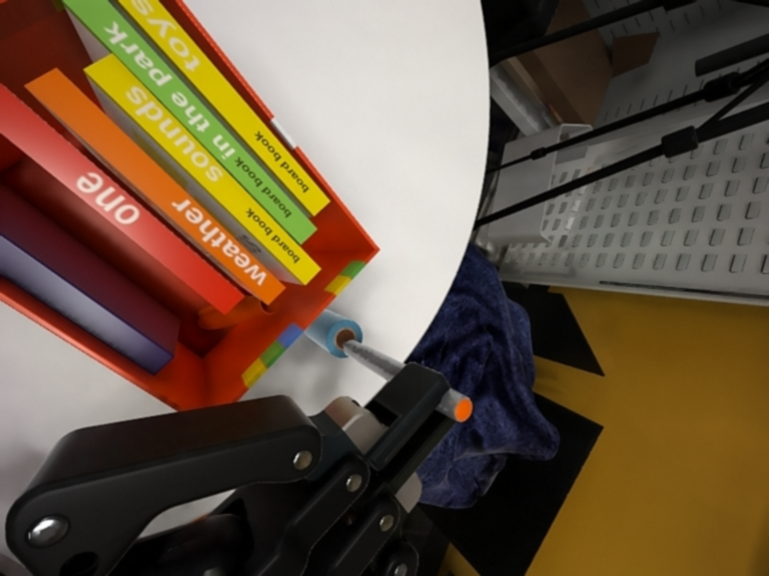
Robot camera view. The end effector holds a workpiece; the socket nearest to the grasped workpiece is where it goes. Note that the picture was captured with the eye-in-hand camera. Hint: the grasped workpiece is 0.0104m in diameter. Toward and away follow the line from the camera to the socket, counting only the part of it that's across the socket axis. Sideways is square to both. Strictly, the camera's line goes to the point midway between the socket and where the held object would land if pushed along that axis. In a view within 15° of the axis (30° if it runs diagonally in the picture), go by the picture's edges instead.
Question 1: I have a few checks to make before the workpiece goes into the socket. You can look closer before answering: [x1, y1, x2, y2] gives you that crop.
[290, 280, 400, 390]
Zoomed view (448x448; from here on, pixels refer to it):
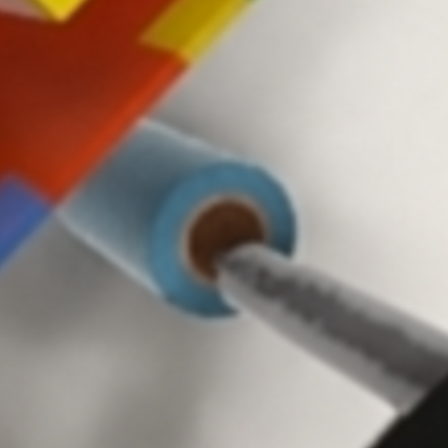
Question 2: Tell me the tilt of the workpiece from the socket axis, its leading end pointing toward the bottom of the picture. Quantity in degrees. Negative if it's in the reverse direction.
1.0
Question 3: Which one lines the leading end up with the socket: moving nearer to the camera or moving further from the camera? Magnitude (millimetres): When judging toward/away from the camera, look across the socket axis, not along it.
further, 2.4 mm
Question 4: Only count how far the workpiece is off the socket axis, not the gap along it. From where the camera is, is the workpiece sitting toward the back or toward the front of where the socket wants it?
front
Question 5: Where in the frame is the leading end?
[218, 259]
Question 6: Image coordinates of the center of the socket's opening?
[225, 241]
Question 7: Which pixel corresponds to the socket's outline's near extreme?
[194, 222]
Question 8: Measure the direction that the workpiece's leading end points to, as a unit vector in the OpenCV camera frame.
[-0.51, -0.08, 0.86]
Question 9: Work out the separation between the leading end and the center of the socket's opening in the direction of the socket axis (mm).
5.6 mm
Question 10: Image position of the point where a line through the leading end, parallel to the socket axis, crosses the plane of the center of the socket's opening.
[203, 250]
